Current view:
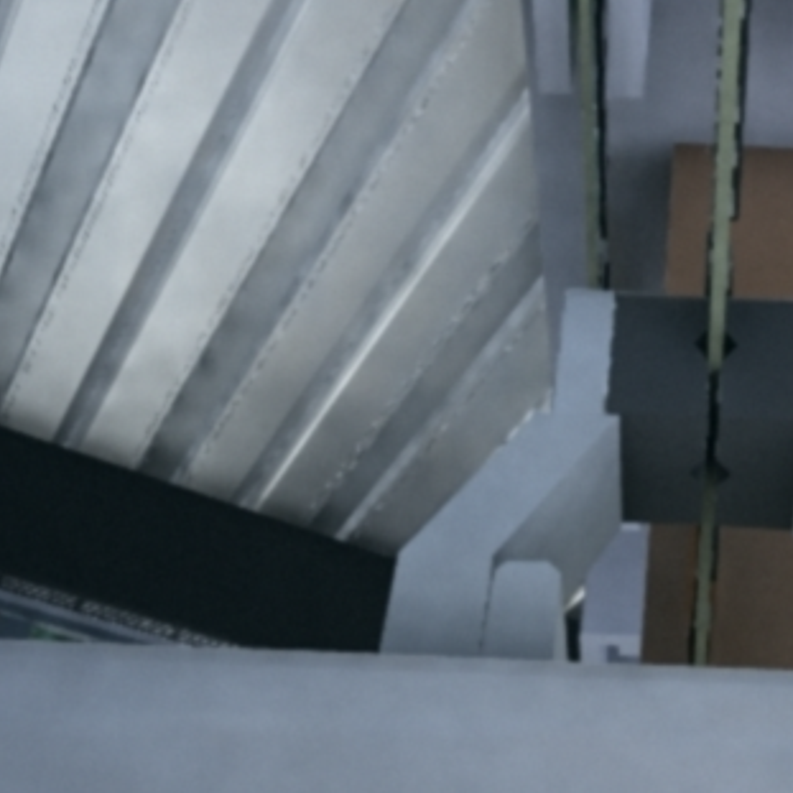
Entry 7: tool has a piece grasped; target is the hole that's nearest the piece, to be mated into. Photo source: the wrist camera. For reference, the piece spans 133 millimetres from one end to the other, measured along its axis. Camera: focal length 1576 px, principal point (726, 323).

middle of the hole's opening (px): (702, 576)
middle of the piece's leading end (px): (702, 591)
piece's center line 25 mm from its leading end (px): (708, 474)
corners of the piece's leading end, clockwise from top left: (701, 496), (710, 497), (703, 696), (693, 696)
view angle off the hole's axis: 32 degrees
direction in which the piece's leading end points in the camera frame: [-0.04, 0.68, 0.73]
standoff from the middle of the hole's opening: 2 mm
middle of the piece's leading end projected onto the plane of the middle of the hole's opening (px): (702, 600)

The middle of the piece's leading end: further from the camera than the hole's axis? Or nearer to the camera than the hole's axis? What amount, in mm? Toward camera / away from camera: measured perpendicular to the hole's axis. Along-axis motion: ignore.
4 mm nearer

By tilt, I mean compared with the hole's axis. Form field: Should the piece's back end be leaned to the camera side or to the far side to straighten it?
The back end should be leaned 2° to the camera side.

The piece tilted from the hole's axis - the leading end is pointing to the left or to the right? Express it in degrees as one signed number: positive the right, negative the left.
0
